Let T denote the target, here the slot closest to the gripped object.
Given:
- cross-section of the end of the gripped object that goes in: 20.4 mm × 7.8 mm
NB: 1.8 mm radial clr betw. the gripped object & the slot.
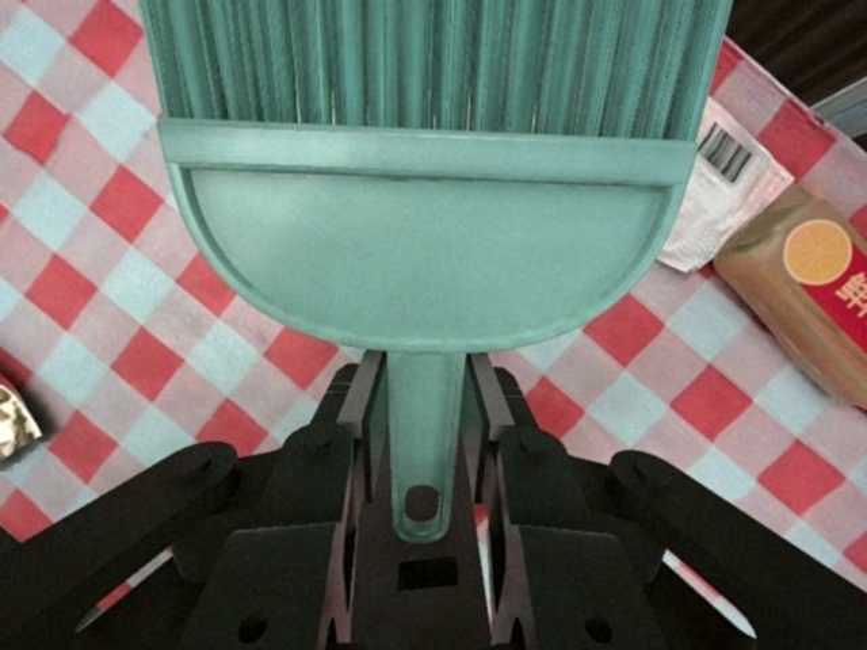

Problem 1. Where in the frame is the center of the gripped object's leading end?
x=420, y=534

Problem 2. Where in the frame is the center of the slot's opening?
x=427, y=573

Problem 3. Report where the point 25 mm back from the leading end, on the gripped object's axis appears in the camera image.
x=422, y=483

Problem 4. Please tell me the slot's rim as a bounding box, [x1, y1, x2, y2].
[396, 555, 458, 591]

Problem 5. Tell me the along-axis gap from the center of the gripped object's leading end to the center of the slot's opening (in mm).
23

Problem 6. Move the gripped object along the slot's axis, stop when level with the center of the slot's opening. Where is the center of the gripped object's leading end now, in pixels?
x=429, y=574

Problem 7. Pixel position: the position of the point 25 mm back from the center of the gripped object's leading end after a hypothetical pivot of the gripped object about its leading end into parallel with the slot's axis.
x=409, y=484

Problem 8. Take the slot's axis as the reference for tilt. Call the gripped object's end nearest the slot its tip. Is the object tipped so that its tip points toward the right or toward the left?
Its tip points toward the left.

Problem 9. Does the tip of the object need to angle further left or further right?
Further right

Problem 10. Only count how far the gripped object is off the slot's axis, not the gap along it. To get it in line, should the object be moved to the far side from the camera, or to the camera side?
To the far side from the camera, 1 mm.

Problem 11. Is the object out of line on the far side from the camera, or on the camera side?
On the camera side, 1 mm.
